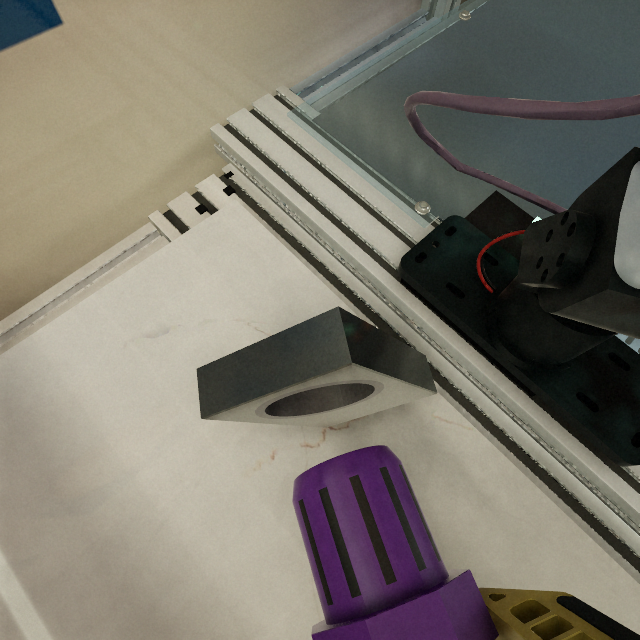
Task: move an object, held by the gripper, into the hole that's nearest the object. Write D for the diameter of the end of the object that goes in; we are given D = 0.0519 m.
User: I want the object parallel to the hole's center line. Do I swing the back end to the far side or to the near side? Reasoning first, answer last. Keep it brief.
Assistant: If it were straight, the object would be seen about 86° from end-on
It's seen about 80° from end-on
Its back end leans 86 - 80 = 6° to the near side, so its leading end points to the far side
So: Far side
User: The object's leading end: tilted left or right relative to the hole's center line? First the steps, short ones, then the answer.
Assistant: Leading end at (341, 465)
50 mm back along its center line: (384, 587)
If it were straight, that would be at (367, 590)
The difference has a component of 16.1 px right
At about 2.45 px/mm, that's 16.1 / 2.45 = 6.6 mm
Its back end leans asin(6.6 / 50) = 8° that way, so its leading end points left
So: Left
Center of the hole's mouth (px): (320, 401)
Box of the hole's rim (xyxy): [264, 383, 374, 416]
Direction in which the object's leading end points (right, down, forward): [-0.32, -0.82, 0.48]
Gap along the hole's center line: 30.4 mm
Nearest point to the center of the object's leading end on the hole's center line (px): (333, 466)
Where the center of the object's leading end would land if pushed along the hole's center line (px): (328, 400)
